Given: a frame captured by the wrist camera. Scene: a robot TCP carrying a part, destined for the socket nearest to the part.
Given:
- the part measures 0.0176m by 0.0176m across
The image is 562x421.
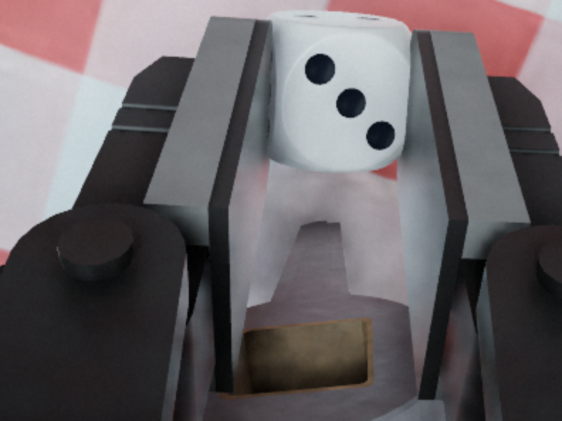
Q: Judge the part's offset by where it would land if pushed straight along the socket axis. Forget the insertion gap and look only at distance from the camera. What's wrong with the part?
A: Too close to the camera.
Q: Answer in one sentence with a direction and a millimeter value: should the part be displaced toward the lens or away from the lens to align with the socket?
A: It should be displaced 1.2 mm away from the lens.
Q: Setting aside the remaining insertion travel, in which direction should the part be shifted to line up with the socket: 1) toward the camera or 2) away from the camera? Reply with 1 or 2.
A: 2
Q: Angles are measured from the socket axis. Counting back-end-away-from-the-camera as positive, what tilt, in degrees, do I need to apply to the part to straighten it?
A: 2.1 degrees
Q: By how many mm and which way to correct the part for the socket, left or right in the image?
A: 6.9 mm left
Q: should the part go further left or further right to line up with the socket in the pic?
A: further left
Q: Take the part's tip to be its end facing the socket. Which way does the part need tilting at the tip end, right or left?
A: Right
